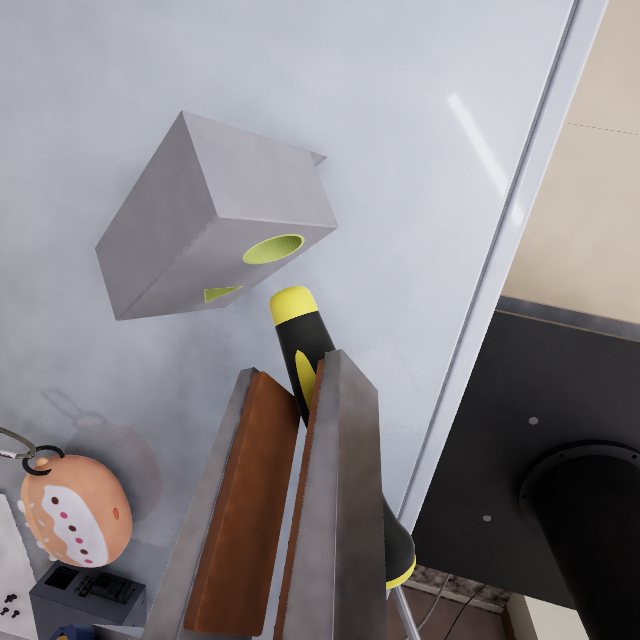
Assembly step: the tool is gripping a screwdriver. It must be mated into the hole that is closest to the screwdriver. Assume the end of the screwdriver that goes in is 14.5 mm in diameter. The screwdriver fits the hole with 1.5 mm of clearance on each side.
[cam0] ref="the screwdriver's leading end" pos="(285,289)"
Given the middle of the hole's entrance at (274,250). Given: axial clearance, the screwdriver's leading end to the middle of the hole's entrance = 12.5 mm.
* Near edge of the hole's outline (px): (270,239)
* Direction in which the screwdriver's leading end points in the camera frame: [-0.35, -0.93, 0.07]
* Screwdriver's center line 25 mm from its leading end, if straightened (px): (315,370)
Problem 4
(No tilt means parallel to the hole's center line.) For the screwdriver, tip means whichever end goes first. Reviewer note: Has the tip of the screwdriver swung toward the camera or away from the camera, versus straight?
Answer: The tip has swung 4° toward the camera.
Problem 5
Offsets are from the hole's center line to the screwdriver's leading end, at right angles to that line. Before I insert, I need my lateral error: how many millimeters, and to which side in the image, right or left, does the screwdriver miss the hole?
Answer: 1 mm, left
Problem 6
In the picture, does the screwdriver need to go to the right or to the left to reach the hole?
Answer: It needs to go to the right.
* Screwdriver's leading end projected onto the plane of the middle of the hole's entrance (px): (272,250)
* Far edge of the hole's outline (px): (277,259)
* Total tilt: 4°
